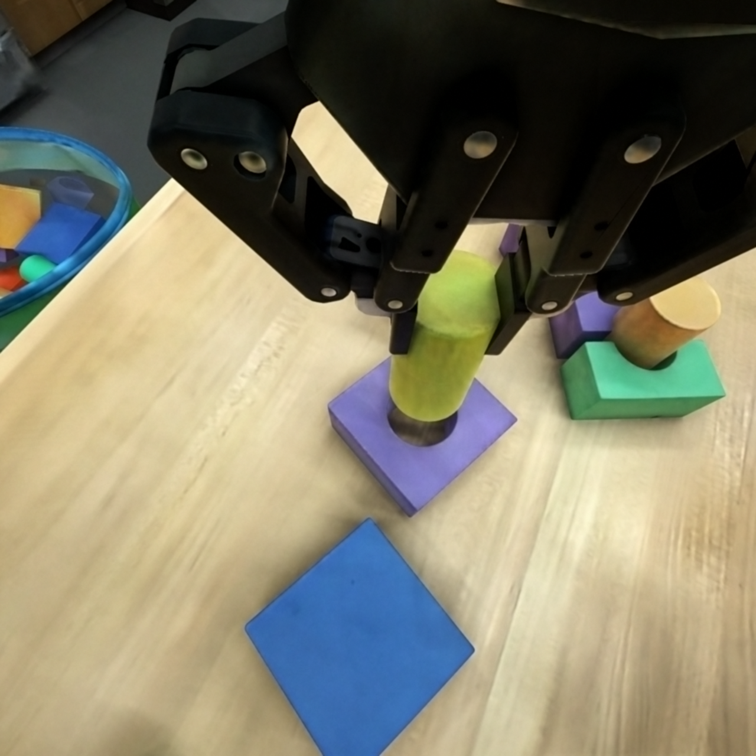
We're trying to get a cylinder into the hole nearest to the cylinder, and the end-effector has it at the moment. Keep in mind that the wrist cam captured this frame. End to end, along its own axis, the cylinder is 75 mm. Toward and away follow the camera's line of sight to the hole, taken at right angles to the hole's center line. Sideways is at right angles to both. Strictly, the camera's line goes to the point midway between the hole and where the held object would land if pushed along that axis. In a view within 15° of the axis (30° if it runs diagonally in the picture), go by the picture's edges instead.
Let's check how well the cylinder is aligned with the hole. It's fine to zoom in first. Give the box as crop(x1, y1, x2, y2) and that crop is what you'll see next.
crop(290, 240, 530, 480)
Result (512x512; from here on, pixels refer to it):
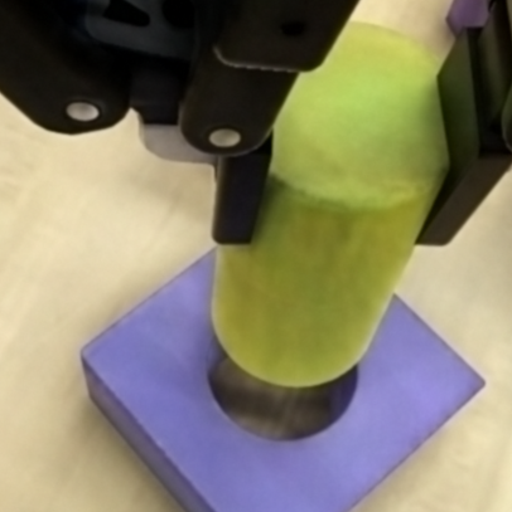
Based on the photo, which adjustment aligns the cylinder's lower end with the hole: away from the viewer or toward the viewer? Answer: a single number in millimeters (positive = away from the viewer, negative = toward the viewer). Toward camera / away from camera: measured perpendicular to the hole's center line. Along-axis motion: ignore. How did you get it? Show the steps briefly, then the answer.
Bottom at (292, 312), hole at (282, 366)
Gap along the axis ≈ 25.0 mm
Pushed straight in, it lands at (279, 350)
Its miss has a component of 14.8 px away from the viewer
Scale that way ≈ 3.57 px/mm
Offset = 14.8 / 3.57 = 4.1 mm
Answer: -4.1
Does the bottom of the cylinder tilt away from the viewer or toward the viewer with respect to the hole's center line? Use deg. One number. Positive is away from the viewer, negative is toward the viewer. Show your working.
If it were straight, the cylinder would be seen about 25° from end-on
It's seen about 27° from end-on
Its rear end leans 27 - 25 = 2° away from the viewer, so its bottom points toward the viewer
Answer: -2
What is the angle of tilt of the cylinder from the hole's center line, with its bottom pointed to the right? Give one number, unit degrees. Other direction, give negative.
2
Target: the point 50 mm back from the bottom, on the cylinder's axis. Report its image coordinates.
(326, 194)
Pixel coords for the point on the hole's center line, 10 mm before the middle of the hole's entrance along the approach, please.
(287, 353)
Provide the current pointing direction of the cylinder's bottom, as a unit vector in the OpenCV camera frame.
[-0.02, 0.46, 0.89]
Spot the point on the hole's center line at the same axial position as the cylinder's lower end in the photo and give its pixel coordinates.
(295, 330)
